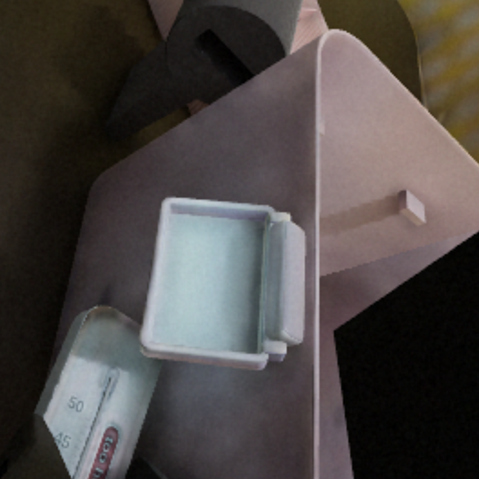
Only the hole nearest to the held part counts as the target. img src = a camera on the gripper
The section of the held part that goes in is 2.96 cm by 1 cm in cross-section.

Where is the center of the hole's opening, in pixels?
x=224, y=60

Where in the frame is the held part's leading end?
x=125, y=321

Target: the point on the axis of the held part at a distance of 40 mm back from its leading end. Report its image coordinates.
x=77, y=449

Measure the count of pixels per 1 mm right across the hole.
2.4

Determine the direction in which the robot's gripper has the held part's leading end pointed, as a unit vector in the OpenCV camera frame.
[0.31, -0.78, 0.54]

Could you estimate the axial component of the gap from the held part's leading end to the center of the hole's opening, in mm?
128.6 mm

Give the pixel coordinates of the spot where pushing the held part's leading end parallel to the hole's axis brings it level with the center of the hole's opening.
x=214, y=67

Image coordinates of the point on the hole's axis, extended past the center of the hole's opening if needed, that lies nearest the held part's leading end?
x=137, y=318

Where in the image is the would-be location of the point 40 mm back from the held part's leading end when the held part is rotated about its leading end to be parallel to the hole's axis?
x=81, y=447

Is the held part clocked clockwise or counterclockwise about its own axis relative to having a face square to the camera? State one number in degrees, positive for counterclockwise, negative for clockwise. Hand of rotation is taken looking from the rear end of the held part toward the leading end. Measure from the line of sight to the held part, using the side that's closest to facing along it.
-26

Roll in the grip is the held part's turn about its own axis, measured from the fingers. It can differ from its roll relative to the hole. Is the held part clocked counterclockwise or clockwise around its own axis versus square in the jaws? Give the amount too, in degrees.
Clockwise, 6 deg

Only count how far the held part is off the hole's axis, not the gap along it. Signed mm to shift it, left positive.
-3.2 mm

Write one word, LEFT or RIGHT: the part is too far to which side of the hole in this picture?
LEFT

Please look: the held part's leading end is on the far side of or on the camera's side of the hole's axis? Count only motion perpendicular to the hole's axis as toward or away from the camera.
Far side

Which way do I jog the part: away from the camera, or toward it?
toward

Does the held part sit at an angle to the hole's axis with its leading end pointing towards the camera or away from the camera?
Towards

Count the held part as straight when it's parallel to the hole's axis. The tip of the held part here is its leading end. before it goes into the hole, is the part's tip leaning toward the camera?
yes

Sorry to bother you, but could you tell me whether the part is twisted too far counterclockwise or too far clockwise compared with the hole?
Counterclockwise

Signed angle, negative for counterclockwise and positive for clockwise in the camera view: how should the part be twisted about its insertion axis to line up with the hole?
5°
